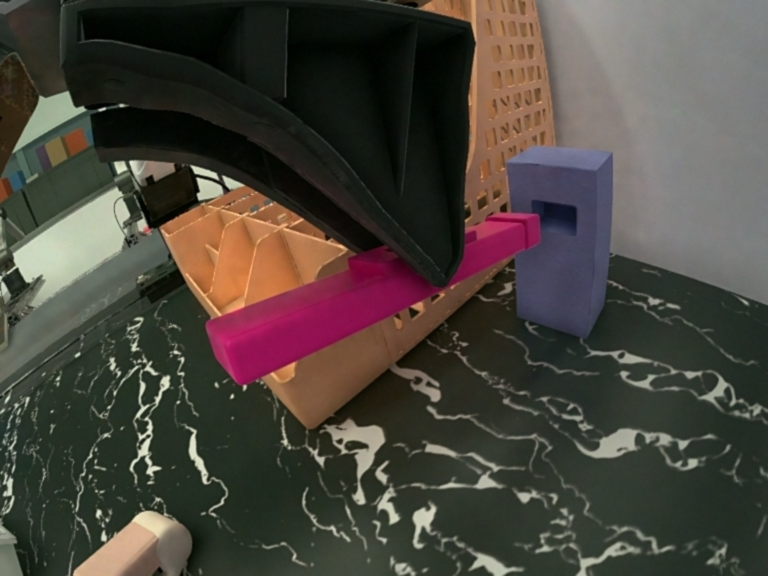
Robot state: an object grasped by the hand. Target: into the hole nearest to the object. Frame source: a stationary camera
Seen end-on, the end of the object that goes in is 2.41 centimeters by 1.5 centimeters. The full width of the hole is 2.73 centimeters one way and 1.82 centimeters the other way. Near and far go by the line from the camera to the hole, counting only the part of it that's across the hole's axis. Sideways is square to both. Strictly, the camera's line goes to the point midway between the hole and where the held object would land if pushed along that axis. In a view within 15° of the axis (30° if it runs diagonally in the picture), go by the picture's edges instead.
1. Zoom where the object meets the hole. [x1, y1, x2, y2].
[450, 150, 600, 300]
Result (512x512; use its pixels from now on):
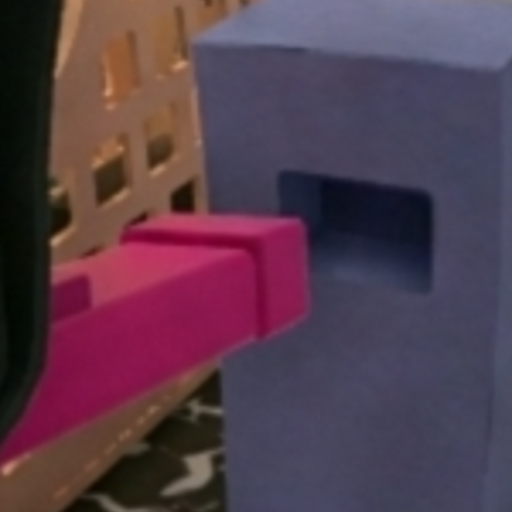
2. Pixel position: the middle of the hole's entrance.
[354, 231]
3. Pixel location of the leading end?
[239, 263]
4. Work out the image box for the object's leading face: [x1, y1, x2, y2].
[169, 211, 311, 318]
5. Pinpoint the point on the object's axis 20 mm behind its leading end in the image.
[173, 289]
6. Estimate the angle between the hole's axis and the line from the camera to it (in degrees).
32
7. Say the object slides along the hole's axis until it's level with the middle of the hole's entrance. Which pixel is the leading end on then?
[296, 210]
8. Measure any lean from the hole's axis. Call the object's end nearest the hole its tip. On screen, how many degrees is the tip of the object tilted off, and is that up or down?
10°, down
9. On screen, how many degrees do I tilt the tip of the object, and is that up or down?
10°, up
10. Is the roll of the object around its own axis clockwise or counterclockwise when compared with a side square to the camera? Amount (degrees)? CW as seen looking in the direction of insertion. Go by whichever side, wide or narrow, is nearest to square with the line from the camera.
22° clockwise
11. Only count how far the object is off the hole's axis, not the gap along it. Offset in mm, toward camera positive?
-5.4 mm
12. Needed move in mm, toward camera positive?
5.4 mm
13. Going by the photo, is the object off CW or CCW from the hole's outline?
It's off 6° CCW.
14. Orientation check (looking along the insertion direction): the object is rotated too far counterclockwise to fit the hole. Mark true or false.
True
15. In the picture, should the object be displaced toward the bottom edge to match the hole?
Yes
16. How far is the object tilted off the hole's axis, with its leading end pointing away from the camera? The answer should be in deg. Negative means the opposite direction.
+9
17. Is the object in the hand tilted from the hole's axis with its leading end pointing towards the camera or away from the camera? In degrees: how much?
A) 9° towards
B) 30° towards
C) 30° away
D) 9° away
D
